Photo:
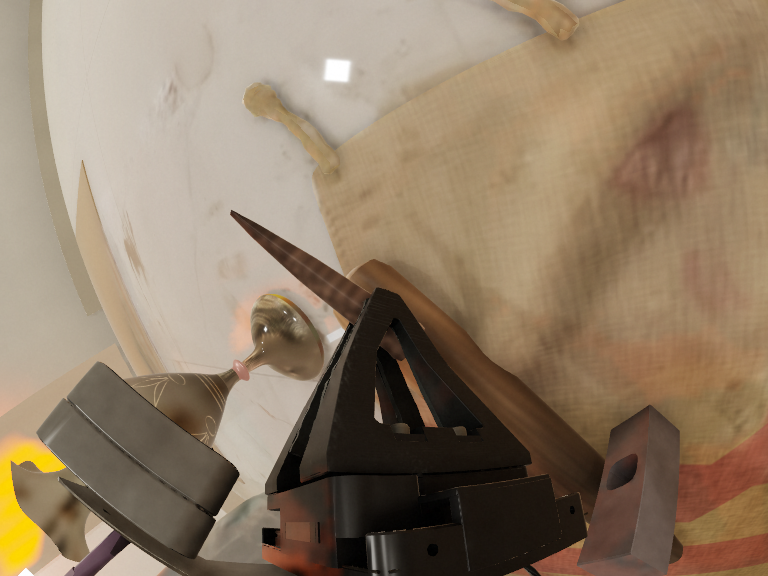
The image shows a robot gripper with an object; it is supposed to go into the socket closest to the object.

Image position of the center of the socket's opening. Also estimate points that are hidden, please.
(621, 472)
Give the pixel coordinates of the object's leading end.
(412, 344)
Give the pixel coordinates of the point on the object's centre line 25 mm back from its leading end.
(364, 310)
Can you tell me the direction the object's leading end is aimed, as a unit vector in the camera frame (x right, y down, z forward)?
[0.81, 0.58, 0.02]
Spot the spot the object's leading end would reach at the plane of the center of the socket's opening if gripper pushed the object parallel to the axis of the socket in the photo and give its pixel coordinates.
(608, 490)
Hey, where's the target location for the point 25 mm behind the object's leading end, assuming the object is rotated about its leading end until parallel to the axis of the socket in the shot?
(367, 309)
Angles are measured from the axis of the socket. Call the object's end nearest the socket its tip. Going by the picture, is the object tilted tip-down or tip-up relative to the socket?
tip-up
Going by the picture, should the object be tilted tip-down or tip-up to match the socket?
tip-down
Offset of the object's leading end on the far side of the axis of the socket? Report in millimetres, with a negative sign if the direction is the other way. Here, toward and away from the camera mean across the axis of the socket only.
-0.3
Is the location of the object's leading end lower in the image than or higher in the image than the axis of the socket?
Lower
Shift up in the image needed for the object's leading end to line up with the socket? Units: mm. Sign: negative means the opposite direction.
10.7
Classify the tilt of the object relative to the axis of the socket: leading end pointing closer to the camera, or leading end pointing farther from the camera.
Farther
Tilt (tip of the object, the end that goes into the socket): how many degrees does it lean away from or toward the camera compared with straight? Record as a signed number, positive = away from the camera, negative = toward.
15°
